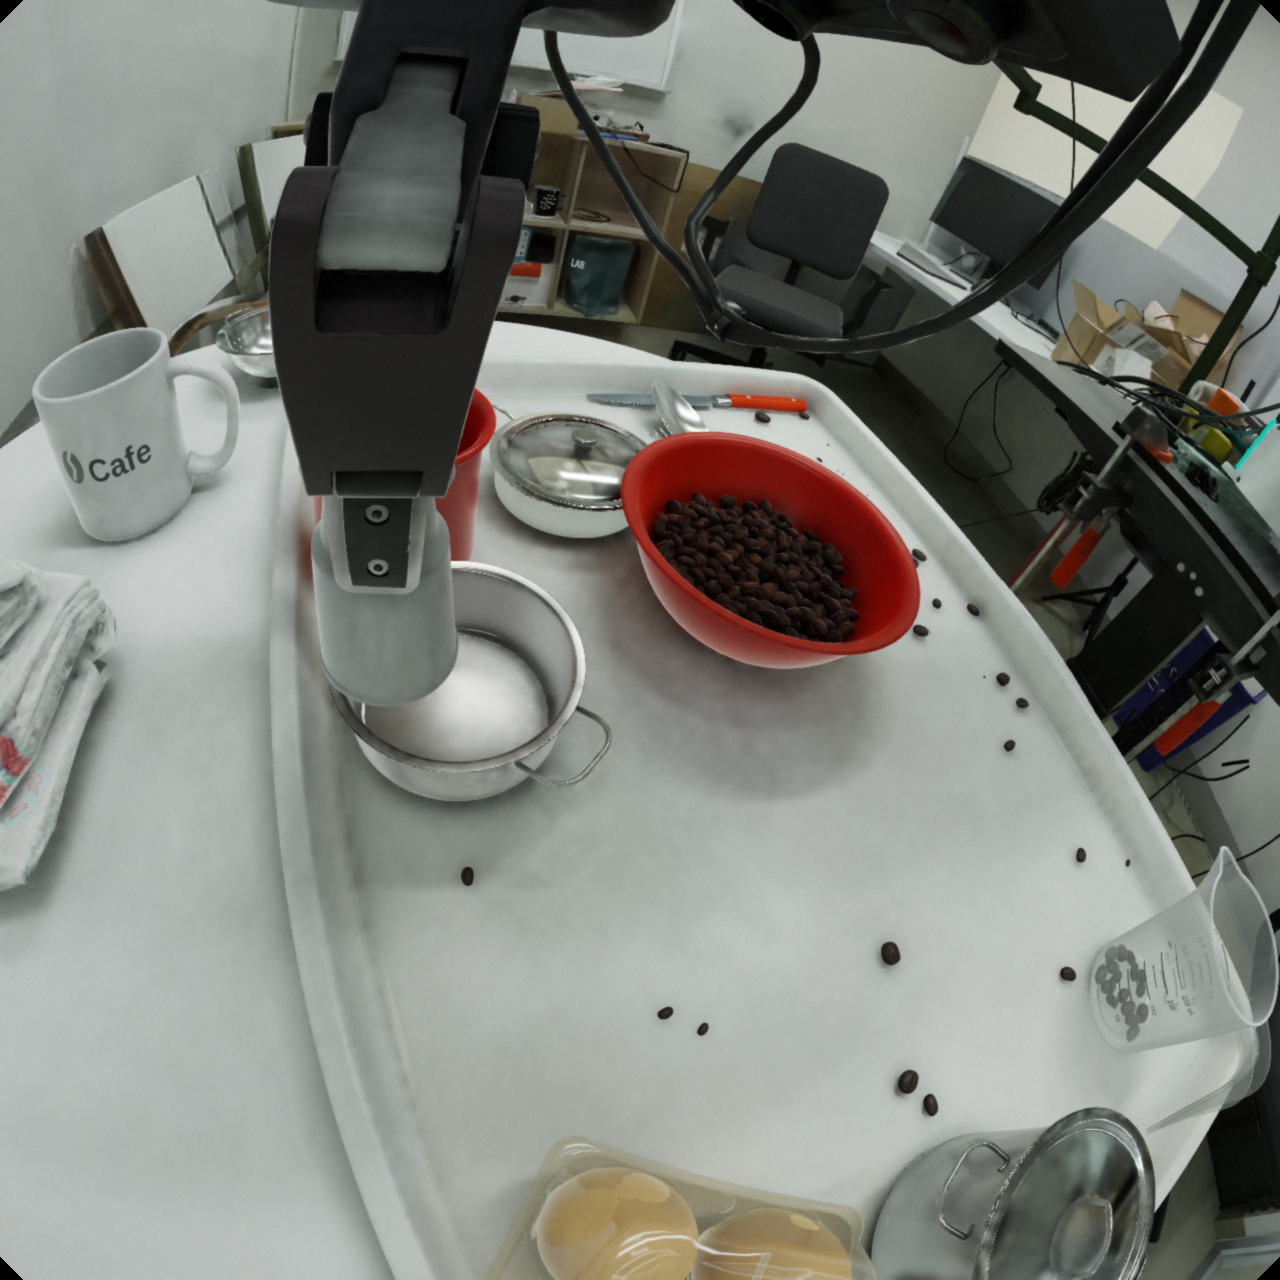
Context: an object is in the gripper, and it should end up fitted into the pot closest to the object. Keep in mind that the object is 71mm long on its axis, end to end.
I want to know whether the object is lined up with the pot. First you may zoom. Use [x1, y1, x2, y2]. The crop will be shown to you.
[0, 420, 620, 1040]
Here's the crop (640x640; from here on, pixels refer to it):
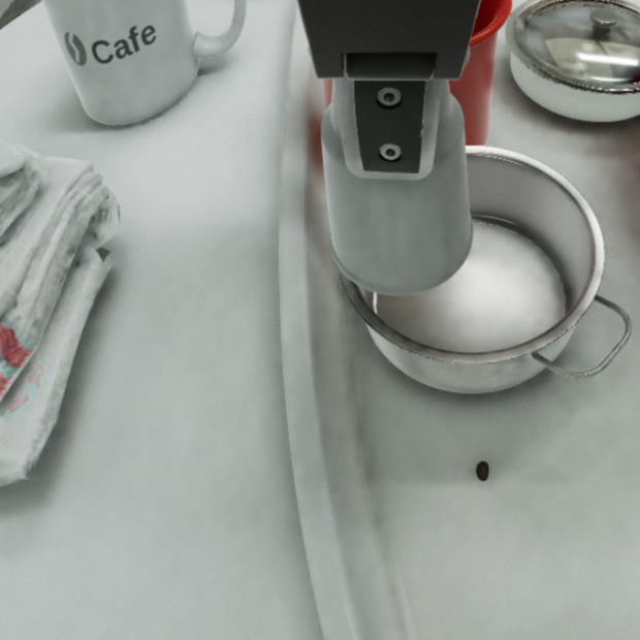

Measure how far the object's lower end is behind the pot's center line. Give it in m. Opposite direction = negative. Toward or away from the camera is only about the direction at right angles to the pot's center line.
-0.011

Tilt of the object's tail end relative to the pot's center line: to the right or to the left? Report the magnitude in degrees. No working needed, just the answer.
0°

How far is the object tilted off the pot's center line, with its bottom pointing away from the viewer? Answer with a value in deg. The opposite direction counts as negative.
0

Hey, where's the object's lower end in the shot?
(401, 234)

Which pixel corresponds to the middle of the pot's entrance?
(470, 240)

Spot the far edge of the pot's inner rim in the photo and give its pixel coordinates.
(464, 151)

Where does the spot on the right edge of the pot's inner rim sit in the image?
(591, 234)

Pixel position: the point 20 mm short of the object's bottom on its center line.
(397, 193)

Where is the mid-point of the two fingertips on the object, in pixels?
(390, 111)

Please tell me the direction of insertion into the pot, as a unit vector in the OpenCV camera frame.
[-0.24, 0.62, 0.74]

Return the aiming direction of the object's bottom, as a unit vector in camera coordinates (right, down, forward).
[-0.25, 0.62, 0.74]

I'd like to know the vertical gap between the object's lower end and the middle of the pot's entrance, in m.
0.020 m

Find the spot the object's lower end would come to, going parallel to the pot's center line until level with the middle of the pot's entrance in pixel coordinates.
(405, 269)

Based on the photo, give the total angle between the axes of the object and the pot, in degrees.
1°
